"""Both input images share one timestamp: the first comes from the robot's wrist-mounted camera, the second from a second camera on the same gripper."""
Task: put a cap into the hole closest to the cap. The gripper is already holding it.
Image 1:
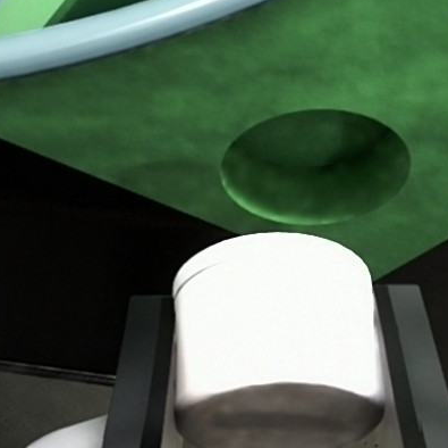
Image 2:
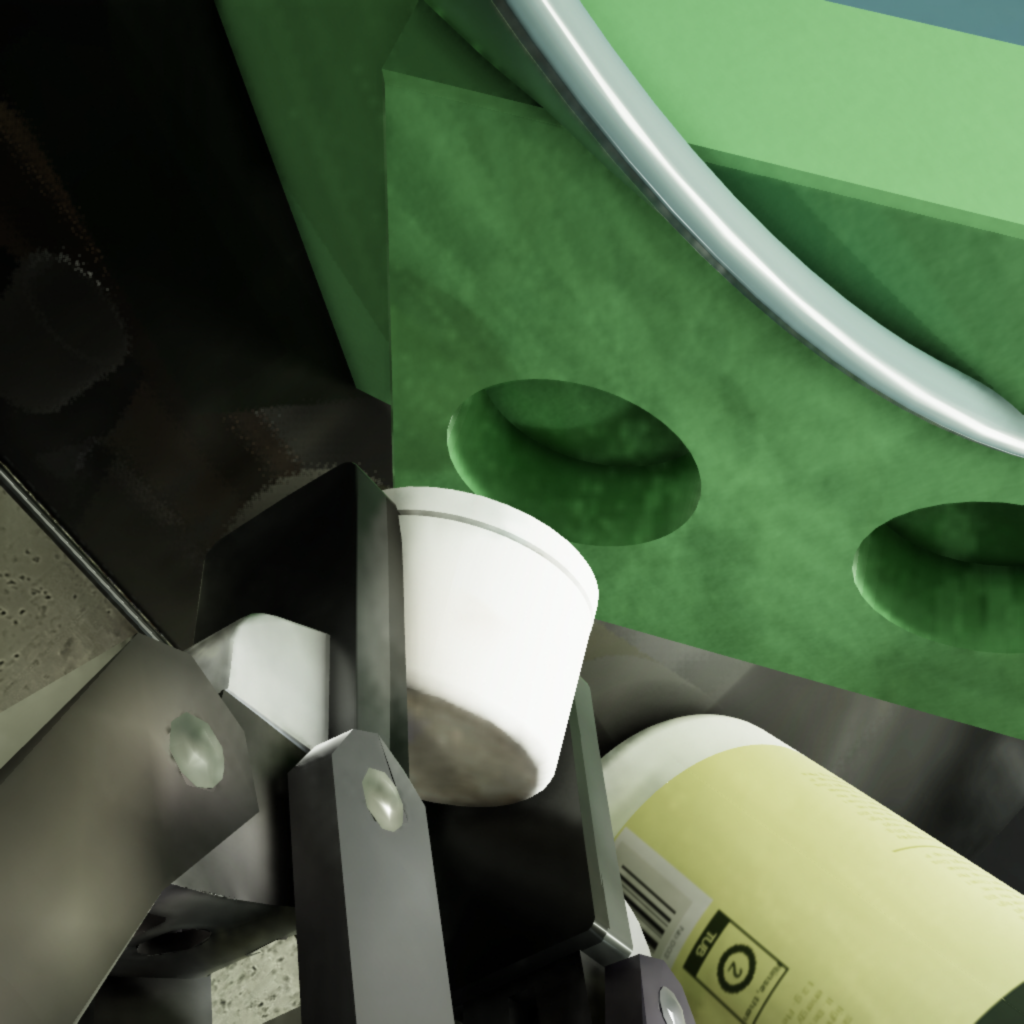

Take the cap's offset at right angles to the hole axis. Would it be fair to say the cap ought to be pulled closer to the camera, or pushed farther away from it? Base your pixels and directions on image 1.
pulled

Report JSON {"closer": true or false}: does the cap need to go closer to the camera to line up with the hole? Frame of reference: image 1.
{"closer": true}

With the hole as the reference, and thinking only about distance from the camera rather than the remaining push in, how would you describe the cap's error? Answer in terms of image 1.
Further from the camera than the target

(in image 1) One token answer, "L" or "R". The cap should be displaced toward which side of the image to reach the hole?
R
